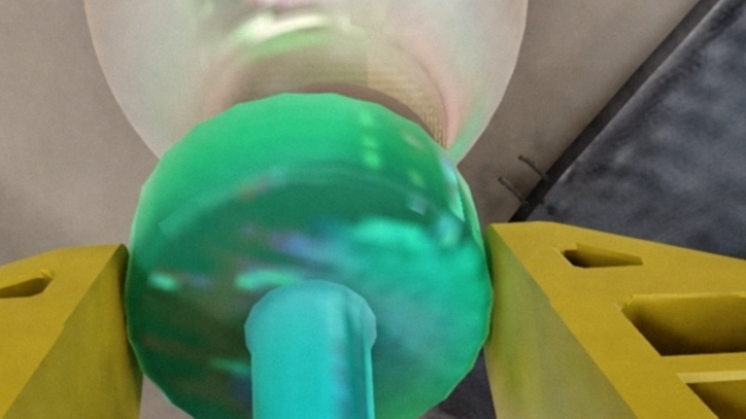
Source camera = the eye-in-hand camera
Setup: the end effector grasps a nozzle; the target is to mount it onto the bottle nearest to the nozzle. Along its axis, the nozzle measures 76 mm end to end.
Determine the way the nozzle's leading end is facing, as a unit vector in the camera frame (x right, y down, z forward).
[-0.03, -0.46, 0.89]

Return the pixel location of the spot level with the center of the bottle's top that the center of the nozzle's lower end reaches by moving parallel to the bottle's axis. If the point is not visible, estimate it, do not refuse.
(298, 162)

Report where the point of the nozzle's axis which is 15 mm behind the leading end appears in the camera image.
(311, 348)

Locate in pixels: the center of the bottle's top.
(328, 182)

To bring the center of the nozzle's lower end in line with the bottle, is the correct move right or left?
Right

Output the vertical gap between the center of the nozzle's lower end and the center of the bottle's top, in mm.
12 mm

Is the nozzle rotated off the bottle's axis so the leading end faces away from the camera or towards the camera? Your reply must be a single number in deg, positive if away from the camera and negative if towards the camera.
1

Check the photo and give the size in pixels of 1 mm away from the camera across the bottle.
7.9

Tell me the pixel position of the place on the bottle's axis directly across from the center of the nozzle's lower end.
(336, 257)

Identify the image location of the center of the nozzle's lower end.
(304, 236)

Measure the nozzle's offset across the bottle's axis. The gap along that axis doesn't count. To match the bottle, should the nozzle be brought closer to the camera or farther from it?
Farther

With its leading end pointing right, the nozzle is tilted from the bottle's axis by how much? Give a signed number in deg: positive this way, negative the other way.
0
